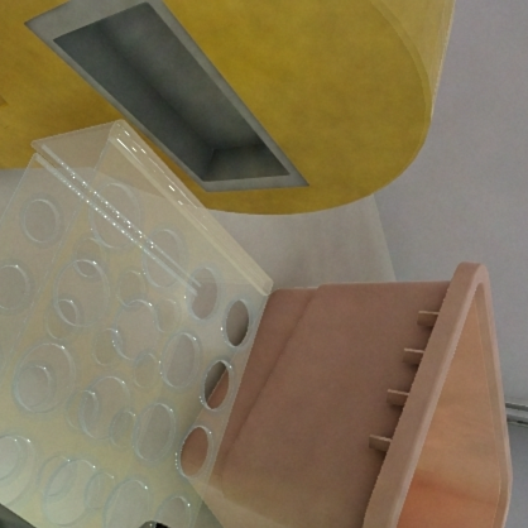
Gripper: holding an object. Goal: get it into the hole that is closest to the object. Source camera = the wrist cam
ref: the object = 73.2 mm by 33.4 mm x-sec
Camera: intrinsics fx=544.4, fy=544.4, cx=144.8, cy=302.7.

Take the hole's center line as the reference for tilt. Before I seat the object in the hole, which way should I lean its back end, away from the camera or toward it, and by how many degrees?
Away from the camera, by 4.7 degrees.
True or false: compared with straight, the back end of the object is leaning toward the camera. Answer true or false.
true
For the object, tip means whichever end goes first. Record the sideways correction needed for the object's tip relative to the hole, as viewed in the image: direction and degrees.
Left, 3.9°
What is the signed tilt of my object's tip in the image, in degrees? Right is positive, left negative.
3.9°
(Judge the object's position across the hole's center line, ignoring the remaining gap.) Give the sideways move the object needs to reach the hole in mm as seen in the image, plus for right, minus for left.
-4.0 mm
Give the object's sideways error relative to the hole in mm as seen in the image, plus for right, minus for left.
+4.0 mm
